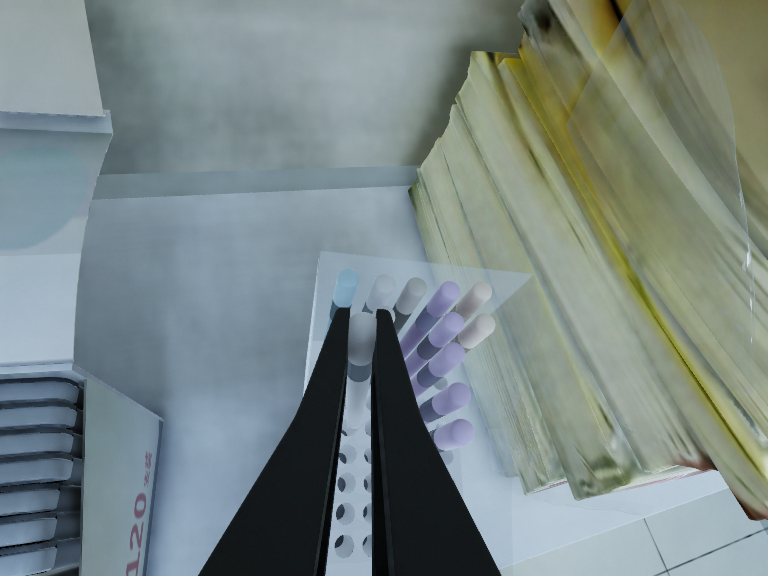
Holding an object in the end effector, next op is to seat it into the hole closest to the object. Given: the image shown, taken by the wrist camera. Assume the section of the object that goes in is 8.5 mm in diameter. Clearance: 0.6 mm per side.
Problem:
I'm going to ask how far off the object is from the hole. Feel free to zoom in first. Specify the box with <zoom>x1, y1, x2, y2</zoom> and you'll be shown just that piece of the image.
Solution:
<zoom>300, 380, 400, 480</zoom>
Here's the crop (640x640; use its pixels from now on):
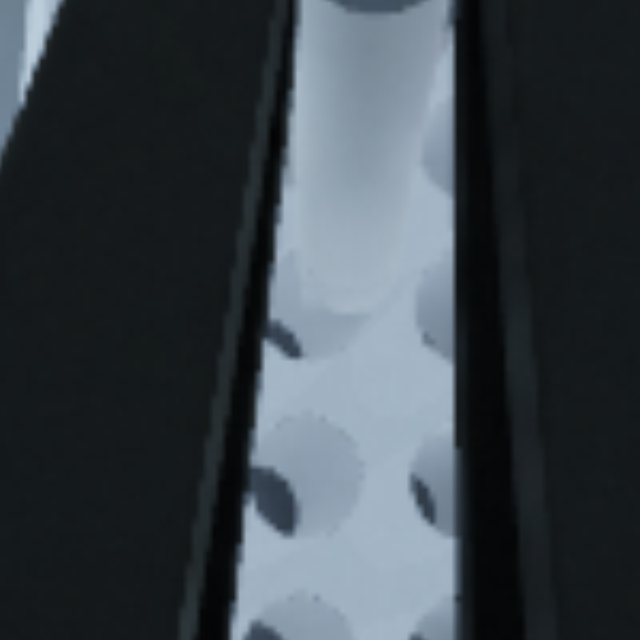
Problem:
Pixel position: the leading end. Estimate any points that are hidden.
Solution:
(348, 264)
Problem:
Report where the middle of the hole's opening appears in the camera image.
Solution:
(312, 302)
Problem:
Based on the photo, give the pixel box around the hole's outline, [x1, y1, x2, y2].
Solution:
[256, 244, 368, 361]
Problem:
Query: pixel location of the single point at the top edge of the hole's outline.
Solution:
(314, 243)
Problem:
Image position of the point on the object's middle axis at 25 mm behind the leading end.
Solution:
(353, 207)
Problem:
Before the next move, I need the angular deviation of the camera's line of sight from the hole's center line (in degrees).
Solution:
10.9°
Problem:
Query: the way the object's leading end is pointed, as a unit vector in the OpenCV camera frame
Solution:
[-0.08, 0.47, 0.88]
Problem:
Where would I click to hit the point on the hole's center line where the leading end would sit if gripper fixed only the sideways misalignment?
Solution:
(315, 298)
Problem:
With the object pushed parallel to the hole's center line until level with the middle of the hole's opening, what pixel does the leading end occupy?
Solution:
(344, 267)
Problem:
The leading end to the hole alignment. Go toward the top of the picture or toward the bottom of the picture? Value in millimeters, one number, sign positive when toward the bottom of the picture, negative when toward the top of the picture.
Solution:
+2.9
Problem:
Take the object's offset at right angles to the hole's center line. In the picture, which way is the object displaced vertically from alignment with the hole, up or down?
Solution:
Up
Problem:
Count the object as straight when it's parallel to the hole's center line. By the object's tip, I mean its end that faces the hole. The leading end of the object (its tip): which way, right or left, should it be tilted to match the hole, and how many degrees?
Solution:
Left, 7.1°
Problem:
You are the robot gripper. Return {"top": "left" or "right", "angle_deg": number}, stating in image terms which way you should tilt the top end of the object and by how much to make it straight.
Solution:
{"top": "right", "angle_deg": 7.1}
